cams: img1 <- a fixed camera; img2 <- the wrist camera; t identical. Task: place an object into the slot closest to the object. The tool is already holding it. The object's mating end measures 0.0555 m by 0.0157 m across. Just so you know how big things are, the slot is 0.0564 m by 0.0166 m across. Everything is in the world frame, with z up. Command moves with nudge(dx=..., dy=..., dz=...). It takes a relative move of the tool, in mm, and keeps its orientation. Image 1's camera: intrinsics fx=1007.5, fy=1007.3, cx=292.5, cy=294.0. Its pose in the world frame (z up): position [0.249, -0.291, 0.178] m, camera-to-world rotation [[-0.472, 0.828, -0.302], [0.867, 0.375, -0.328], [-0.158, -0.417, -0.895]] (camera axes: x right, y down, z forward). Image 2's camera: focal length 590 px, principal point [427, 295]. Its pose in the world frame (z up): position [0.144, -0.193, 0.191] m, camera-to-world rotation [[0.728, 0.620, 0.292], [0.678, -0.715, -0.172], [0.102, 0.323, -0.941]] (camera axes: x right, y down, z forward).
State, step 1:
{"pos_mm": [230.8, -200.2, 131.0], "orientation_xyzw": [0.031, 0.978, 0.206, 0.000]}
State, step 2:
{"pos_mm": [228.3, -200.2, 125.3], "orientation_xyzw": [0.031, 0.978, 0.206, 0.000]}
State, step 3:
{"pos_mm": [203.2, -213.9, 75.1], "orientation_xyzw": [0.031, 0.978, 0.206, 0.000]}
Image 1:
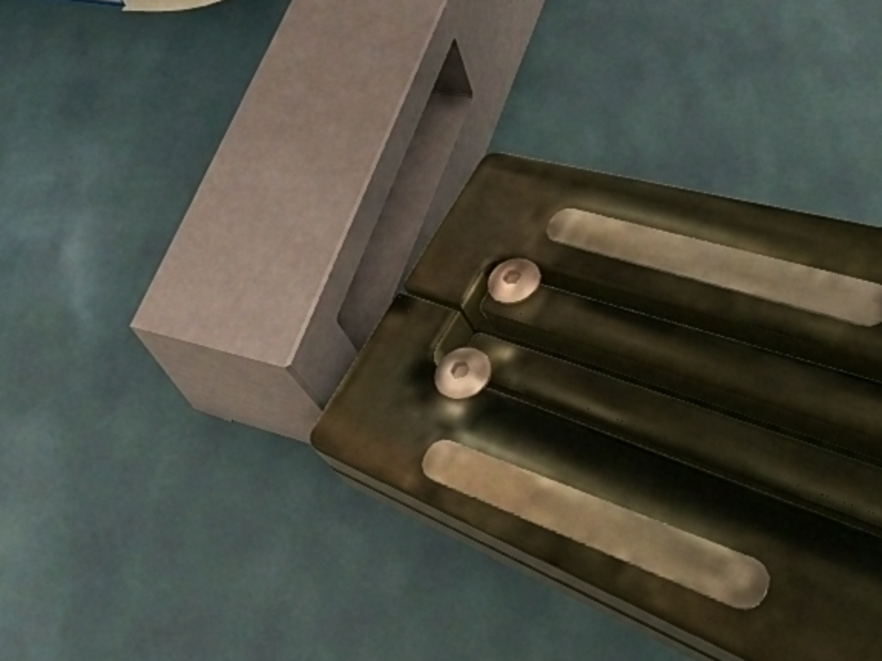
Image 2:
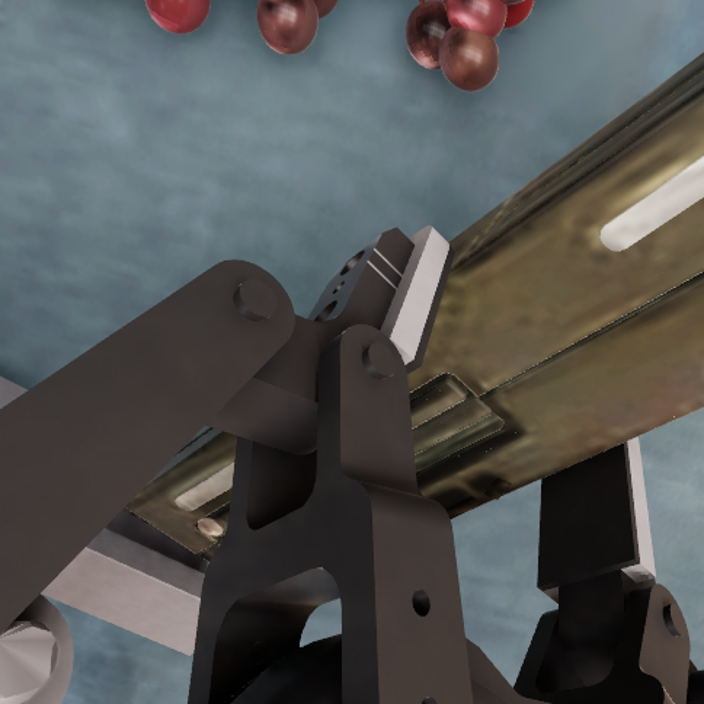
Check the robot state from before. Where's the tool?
[203.2, -213.9, 75.1]

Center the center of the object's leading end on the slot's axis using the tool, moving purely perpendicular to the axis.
nudge(dx=-21.6, dy=-1.8, dz=-2.0)

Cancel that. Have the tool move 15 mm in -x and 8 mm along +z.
nudge(dx=-15.0, dy=0.0, dz=8.0)
